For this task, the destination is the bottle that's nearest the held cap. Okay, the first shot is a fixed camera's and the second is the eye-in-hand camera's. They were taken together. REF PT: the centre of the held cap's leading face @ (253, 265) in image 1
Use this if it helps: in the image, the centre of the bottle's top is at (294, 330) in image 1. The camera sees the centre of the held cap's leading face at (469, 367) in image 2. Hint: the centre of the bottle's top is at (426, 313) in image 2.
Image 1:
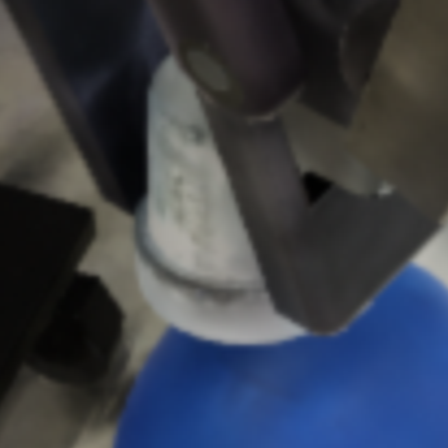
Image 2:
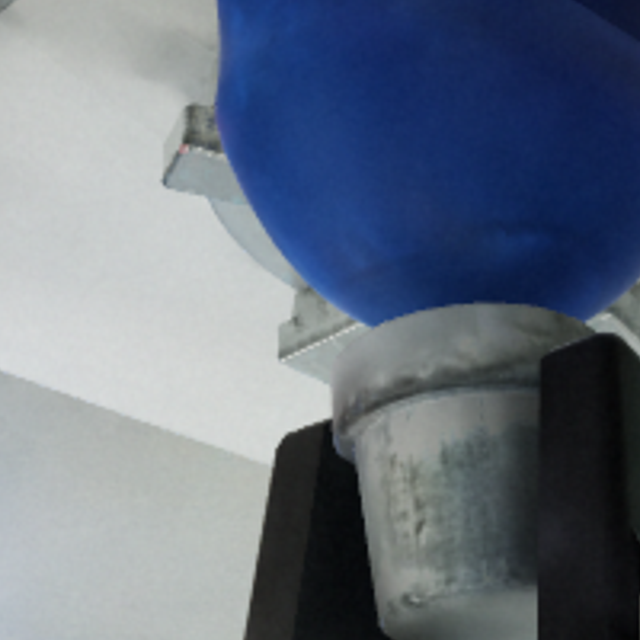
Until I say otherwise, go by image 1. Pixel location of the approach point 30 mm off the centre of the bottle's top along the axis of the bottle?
(299, 140)

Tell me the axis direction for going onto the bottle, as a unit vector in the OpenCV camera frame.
[0.11, 0.51, 0.85]

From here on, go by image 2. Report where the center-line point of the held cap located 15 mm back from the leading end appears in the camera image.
(482, 521)

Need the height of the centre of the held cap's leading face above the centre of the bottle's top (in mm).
7.0

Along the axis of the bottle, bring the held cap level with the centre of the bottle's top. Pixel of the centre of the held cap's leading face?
(475, 299)

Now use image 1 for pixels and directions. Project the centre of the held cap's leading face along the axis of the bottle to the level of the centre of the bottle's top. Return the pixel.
(254, 305)

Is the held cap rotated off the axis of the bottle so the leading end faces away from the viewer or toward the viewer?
Toward

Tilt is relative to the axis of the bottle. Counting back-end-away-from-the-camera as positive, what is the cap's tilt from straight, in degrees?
9 degrees

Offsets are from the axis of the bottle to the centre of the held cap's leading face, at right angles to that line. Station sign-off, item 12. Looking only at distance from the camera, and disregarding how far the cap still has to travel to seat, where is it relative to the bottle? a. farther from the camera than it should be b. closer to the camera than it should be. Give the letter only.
a

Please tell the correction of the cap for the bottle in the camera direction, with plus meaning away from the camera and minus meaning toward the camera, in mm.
-3.6 mm

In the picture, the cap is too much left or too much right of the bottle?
Too much left

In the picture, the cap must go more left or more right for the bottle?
More right

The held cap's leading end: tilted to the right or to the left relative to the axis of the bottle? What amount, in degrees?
2 degrees right
